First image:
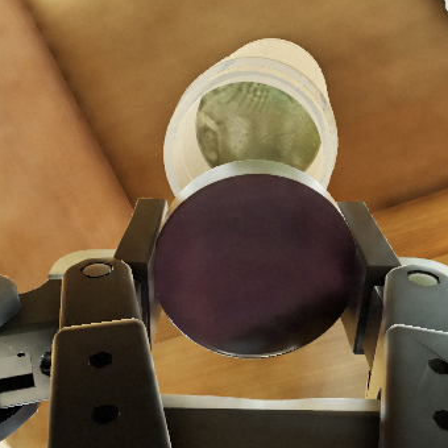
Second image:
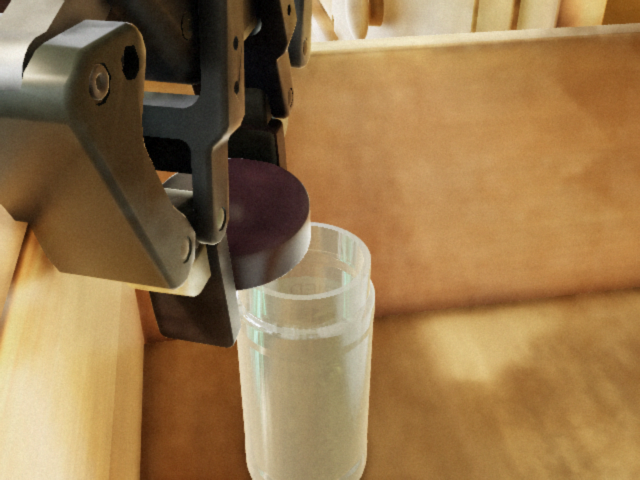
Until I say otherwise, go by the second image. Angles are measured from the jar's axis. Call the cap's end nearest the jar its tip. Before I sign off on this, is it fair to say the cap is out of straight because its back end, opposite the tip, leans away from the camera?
No
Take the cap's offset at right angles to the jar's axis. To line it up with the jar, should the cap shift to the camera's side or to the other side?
the camera's side
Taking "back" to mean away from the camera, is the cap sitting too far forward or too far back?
too far back
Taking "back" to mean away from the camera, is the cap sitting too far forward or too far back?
too far back
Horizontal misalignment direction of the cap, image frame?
left
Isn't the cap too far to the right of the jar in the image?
No
